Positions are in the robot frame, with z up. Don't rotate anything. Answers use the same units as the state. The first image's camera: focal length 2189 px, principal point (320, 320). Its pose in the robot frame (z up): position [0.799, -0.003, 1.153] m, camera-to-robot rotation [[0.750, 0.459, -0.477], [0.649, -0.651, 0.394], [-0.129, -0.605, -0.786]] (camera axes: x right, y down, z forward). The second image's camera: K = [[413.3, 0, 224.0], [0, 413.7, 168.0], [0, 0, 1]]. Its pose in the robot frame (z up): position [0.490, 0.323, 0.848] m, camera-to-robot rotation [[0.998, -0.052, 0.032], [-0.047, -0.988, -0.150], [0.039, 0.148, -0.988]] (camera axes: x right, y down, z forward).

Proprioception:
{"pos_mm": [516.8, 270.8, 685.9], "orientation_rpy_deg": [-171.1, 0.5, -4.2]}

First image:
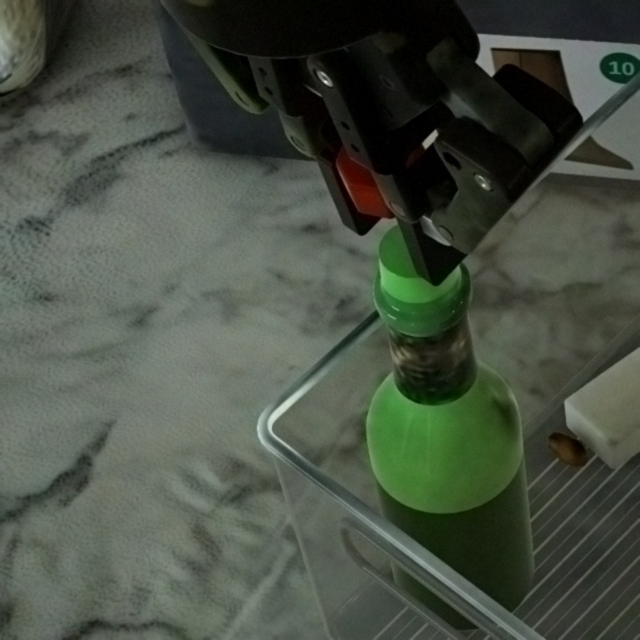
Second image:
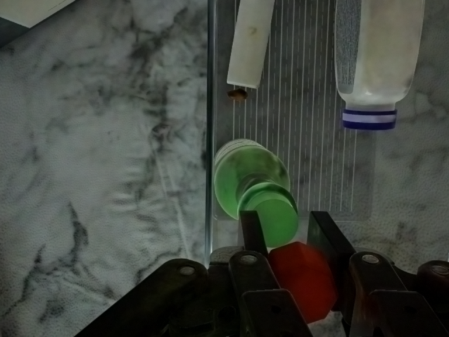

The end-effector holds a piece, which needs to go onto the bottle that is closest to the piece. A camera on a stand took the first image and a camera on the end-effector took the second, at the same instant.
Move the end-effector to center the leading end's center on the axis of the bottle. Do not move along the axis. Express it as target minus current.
[-1.2, 7.0, 0.0]
